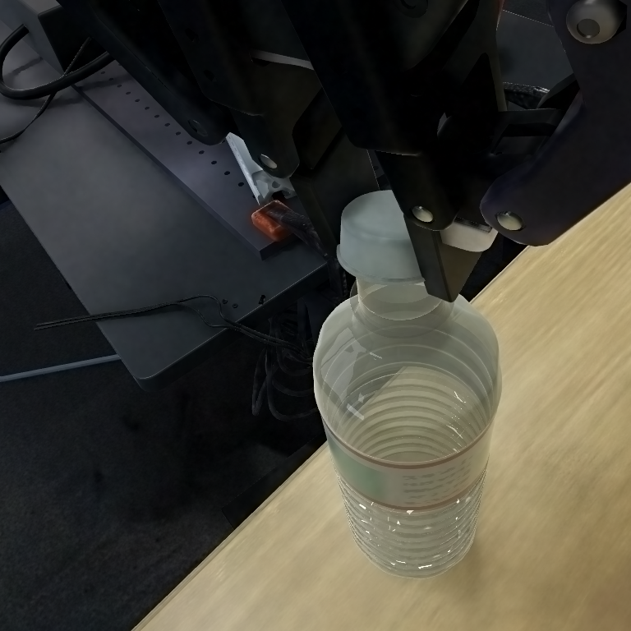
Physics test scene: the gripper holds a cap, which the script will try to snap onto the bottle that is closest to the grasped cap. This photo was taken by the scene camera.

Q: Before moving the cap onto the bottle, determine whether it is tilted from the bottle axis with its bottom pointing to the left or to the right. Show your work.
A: Bottom at [391, 253]
10 mm back along its center line: [393, 221]
If it were straight, that would be at [389, 226]
The difference has a component of 4.3 px to the right
At about 3.96 px/mm, that's 4.3 / 3.96 = 1.1 mm
Its rear end leans asin(1.1 / 10) = 6° that way, so its bottom points to the left
Final answer: left
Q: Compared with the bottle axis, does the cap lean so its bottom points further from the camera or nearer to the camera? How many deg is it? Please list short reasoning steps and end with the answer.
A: If it were straight, the cap would be seen about 45° from end-on
It's seen about 57° from end-on
Its rear end leans 57 - 45 = 12° further from the camera, so its bottom points nearer to the camera
Final answer: nearer, 12 deg
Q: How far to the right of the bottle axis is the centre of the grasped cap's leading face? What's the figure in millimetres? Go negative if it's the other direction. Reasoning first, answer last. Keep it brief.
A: Bottom at [391, 253], bottle at [401, 286]
Gap along the axis ≈ 15.6 mm
Pushed straight on, it lands at [393, 292]
Its miss has a component of 7.7 px to the left
Scale that way ≈ 3.51 px/mm
Offset = 7.7 / 3.51 = 2.2 mm
Final answer: -2.2
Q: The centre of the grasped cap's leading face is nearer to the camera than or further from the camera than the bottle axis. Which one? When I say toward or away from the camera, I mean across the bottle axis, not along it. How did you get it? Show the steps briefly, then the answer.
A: Bottom at [391, 253], bottle at [401, 286]
Gap along the axis ≈ 15.6 mm
Pushed straight on, it lands at [393, 292]
Its miss has a component of 5.9 px nearer to the camera
Scale that way ≈ 2.61 px/mm
Offset = 5.9 / 2.61 = 2.3 mm
Final answer: nearer
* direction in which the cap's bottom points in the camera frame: [0.02, 0.78, 0.63]
